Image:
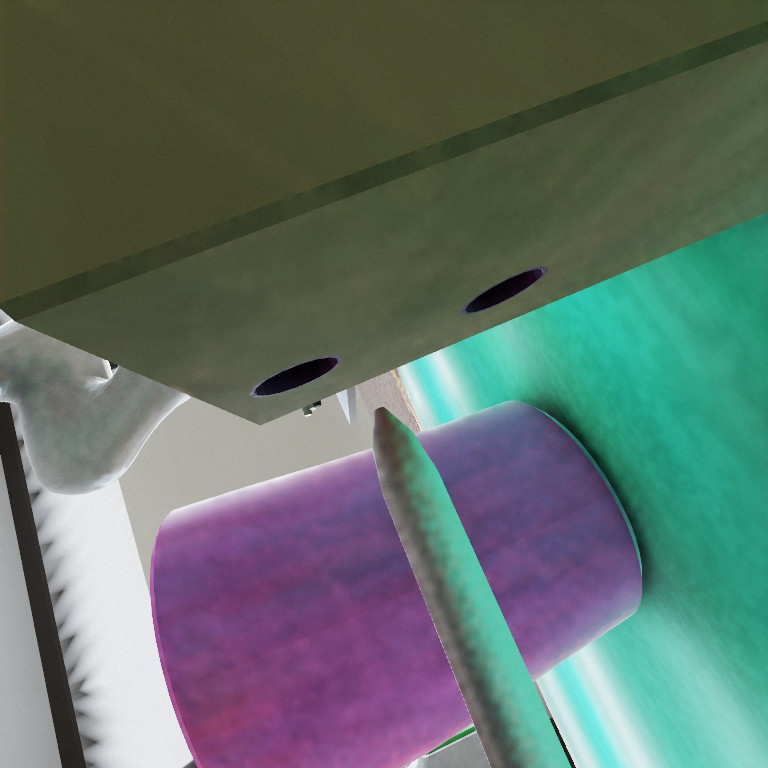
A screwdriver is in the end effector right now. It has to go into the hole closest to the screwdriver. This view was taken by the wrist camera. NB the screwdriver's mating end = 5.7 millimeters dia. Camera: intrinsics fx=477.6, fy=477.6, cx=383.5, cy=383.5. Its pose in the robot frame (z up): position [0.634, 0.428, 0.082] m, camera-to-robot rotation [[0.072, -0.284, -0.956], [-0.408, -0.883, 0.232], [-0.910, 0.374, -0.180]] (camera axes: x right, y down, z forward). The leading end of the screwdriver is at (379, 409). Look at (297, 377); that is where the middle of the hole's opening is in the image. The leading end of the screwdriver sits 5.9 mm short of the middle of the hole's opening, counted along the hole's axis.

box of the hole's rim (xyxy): [254, 357, 337, 395]
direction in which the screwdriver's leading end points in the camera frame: [-0.37, -0.86, 0.36]
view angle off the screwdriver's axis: 71°
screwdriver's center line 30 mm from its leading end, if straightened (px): (508, 704)
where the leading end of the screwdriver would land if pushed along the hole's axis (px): (356, 358)
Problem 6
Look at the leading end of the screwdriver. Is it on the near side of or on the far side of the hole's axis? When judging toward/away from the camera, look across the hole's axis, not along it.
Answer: far side
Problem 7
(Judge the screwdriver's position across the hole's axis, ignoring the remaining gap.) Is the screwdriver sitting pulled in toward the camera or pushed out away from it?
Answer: Pushed out away from the camera, 2.4 mm.
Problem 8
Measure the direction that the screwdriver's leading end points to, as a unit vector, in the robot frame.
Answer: [-0.13, 0.99, -0.05]
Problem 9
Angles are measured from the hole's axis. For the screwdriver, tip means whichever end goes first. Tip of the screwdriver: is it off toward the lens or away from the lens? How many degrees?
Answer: Away from the lens, 13°
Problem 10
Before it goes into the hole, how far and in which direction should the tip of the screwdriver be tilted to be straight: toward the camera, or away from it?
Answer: 13° toward the camera
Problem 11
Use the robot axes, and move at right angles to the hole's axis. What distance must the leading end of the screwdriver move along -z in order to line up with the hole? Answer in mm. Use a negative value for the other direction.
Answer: -6.4
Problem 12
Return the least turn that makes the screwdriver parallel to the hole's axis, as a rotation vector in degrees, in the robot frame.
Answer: [3, 0, -13]
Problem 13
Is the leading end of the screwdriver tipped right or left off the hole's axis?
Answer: right
